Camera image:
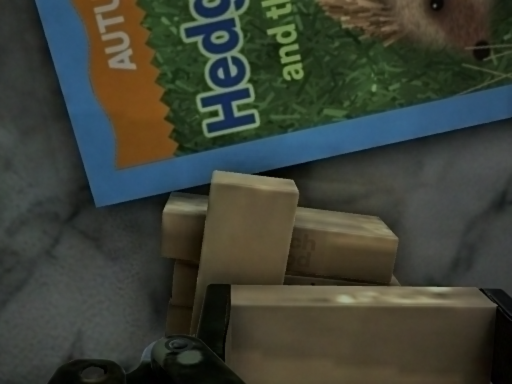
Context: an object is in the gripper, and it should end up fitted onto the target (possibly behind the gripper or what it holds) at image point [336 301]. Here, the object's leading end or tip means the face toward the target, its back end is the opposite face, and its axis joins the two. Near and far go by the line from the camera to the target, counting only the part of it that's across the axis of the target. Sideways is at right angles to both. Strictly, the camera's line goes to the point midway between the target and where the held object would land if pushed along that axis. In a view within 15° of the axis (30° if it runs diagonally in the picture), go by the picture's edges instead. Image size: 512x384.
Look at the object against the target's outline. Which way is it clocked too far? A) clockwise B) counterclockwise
B

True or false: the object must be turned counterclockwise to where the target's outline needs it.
False

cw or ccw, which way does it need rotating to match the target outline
cw

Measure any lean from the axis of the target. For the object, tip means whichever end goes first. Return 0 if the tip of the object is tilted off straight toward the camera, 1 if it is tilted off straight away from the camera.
1

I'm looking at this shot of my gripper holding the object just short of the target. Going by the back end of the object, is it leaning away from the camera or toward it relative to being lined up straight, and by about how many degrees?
Toward the camera, 4°

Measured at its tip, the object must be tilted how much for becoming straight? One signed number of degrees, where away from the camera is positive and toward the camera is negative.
-4°
